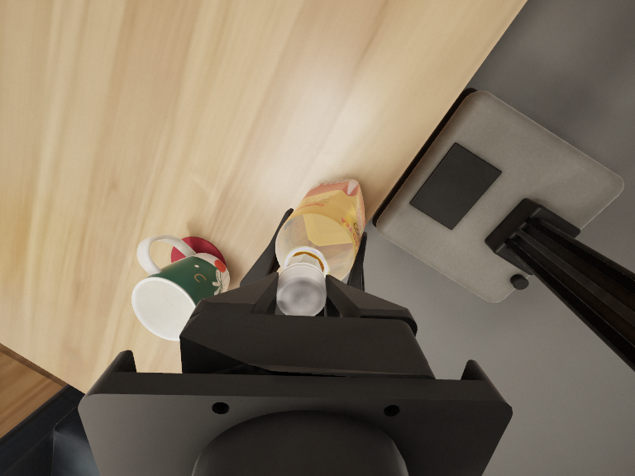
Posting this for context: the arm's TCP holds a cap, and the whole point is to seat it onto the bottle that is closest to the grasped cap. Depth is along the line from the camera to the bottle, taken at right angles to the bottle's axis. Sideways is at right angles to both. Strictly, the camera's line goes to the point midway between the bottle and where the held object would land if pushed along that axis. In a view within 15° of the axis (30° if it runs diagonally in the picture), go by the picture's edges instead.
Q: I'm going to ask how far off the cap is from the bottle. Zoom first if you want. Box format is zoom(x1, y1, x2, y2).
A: zoom(280, 240, 380, 340)
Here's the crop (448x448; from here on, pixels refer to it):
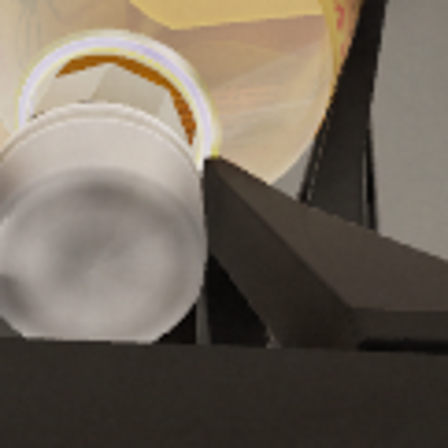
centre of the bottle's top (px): (89, 176)
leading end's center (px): (94, 201)
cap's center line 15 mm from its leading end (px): (94, 262)
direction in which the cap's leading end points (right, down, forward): [-0.06, -0.36, 0.93]
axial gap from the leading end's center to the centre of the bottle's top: 6 mm
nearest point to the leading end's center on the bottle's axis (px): (79, 197)

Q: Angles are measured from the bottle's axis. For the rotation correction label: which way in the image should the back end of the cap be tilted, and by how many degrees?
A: Left, 13°

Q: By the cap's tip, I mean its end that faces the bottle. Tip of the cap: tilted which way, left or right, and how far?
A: 13° to the left

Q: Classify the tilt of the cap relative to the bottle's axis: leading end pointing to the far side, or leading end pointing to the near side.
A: far side

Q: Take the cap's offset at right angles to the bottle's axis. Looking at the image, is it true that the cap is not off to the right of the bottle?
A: No

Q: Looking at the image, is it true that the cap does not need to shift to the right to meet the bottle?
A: Yes
